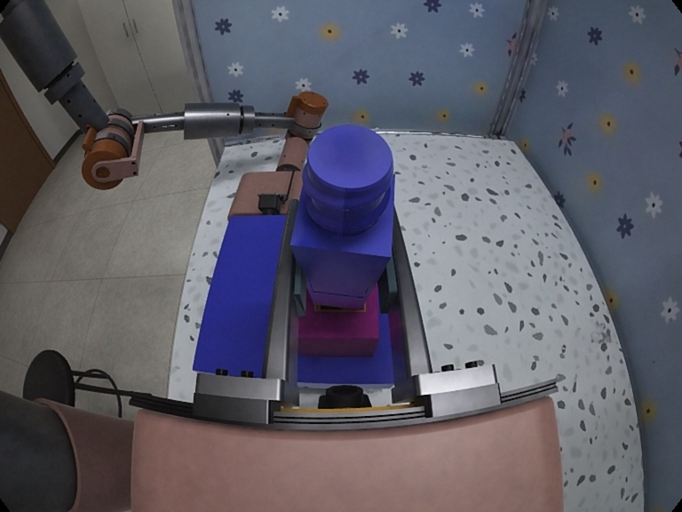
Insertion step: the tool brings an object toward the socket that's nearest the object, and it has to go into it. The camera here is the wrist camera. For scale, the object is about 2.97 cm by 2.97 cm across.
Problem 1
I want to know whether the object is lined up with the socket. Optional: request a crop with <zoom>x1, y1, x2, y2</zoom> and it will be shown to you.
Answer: <zoom>200, 110, 490, 400</zoom>
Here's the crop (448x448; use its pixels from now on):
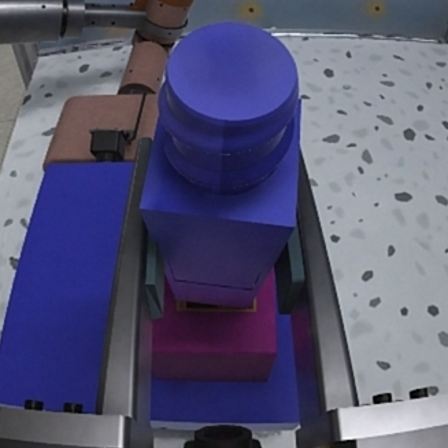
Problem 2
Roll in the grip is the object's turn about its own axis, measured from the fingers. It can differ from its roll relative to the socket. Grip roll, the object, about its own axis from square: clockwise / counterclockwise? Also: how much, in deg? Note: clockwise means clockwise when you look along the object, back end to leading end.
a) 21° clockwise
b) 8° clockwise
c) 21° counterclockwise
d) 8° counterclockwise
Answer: b
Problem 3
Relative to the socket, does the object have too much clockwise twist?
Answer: Yes.
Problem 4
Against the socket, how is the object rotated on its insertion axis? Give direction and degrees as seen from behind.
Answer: Clockwise 6°
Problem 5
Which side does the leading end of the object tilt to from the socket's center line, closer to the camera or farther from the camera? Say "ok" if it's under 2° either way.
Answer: farther
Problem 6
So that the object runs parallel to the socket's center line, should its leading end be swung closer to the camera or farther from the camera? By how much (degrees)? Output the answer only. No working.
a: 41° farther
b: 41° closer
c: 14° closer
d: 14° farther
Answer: c
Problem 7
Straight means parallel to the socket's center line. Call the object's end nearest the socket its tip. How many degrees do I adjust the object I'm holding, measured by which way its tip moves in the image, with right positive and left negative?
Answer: 2°
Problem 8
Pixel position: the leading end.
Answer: (216,269)
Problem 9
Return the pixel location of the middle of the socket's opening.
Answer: (217,275)
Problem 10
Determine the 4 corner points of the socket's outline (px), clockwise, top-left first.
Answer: (183,244), (252,245), (253,308), (179,308)
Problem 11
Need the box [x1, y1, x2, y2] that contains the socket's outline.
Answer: [179, 244, 253, 308]
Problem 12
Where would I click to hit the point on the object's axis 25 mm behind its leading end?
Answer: (218,252)
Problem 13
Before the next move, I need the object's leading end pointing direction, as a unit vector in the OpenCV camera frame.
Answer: [-0.02, 0.33, 0.94]
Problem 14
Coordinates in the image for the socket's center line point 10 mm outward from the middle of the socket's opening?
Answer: (216,264)
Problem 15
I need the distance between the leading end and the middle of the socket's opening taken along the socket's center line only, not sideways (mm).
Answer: 6.2
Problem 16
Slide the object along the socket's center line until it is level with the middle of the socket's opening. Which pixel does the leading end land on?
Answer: (217,275)
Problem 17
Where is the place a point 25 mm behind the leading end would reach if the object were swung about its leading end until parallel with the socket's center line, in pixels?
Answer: (215,236)
